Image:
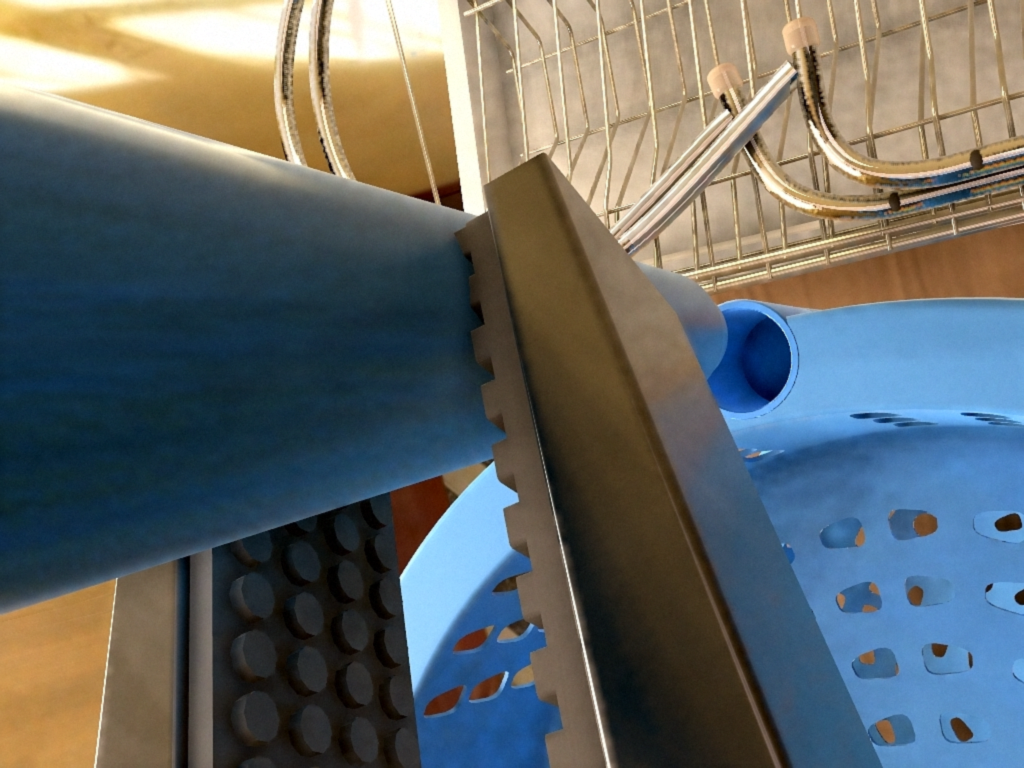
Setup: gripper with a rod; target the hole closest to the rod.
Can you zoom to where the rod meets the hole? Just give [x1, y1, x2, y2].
[560, 140, 850, 430]
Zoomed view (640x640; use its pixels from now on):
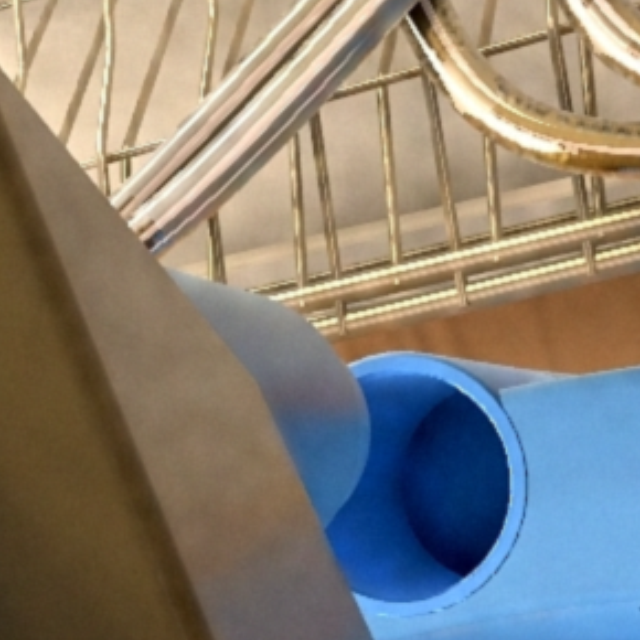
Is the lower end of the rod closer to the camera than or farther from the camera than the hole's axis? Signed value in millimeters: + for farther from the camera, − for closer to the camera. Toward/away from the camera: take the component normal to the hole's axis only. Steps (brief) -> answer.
Leading end at [263, 433], hole at [397, 486]
Gap along the axis ≈ 16.7 mm
Pushed straight in, it lands at [343, 435]
Its miss has a component of 54.2 px farther from the camera
Scale that way ≈ 11.08 px/mm
Offset = 54.2 / 11.08 = 4.9 mm
=> 4.9
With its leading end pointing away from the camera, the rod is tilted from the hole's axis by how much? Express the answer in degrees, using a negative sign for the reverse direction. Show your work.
If it were straight, the rod would be seen about 24° from end-on
It's seen about 11° from end-on
Its back end leans 24 - 11 = 13° closer to the camera, so its leading end points farther from the camera
=> 13
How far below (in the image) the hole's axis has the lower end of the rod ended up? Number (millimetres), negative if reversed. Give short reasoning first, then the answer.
Leading end at [263, 433], hole at [397, 486]
Gap along the axis ≈ 16.7 mm
Pushed straight in, it lands at [343, 435]
Its miss has a component of 51.0 px up in the image
Scale that way ≈ 11.64 px/mm
Offset = 51.0 / 11.64 = 4.4 mm
=> -4.4
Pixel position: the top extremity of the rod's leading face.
[263, 326]
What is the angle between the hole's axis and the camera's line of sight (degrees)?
21
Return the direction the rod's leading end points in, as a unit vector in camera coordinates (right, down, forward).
[0.36, -0.05, 0.93]
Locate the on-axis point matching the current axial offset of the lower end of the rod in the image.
[320, 488]
